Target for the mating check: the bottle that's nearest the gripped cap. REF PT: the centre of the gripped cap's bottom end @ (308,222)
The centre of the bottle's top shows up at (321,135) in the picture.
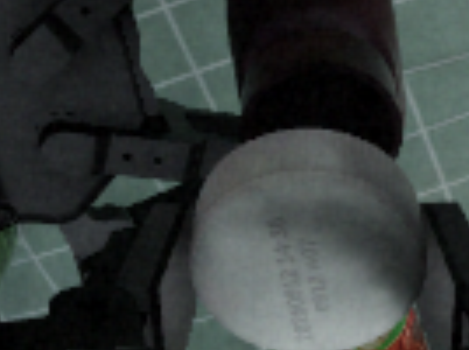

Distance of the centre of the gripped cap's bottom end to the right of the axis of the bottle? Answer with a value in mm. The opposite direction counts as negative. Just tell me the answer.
-3.4

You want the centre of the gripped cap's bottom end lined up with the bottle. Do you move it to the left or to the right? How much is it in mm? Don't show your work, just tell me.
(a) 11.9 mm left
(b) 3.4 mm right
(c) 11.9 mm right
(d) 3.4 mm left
b

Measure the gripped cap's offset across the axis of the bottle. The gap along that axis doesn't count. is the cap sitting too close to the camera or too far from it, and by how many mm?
too far from the camera, 3.2 mm

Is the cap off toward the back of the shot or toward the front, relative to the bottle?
Toward the back

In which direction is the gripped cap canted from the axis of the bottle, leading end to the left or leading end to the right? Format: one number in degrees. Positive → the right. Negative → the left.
1.3

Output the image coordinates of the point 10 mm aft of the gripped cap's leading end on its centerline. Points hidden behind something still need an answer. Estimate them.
(307,256)

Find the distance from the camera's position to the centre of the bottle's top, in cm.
17.9 cm

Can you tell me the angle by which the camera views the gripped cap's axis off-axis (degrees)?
36.8

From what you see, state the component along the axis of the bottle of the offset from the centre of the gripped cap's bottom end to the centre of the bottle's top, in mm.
26.6

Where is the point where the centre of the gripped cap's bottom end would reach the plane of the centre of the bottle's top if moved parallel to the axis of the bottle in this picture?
(305,149)

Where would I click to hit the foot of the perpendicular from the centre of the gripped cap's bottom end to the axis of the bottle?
(326,207)

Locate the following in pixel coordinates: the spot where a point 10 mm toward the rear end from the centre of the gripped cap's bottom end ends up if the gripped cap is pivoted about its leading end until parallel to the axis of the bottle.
(309,255)

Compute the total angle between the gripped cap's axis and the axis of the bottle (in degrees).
1.5
